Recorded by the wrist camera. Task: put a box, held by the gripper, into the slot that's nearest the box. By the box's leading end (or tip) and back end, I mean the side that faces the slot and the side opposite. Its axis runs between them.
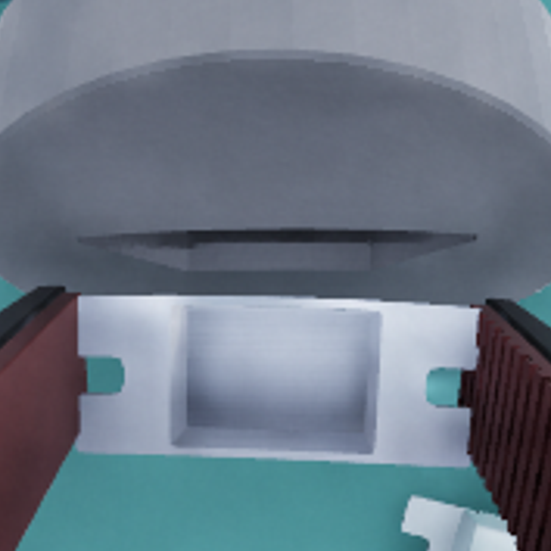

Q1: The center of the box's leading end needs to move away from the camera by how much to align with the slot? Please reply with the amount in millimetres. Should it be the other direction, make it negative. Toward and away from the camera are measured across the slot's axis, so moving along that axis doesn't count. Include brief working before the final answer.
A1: Leading end at x=277, y=294, slot at x=277, y=250
Gap along the axis ≈ 8.5 mm
Pushed straight in, it lands at x=277, y=245
Its miss has a component of 4.7 px nearer to the camera
Scale that way ≈ 2.6 px/mm
Offset = 4.7 / 2.6 = 1.8 mm
Answer: 1.8
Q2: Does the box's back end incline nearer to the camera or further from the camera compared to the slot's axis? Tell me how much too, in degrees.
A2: 25° further
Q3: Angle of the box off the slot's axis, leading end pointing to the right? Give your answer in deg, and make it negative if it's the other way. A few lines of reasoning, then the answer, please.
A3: Leading end at x=277, y=294
20 mm back along its center line: x=274, y=418
If it were straight, that would be at x=276, y=418
The difference has a component of 2.5 px to the left
At about 6.45 px/mm, that's 2.5 / 6.45 = 0.4 mm
Its back end leans asin(0.4 / 20) = 1° that way, so its leading end points to the right
Answer: 1
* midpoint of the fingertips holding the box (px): x=273, y=351
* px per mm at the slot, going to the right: 6.2
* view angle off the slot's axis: 65°
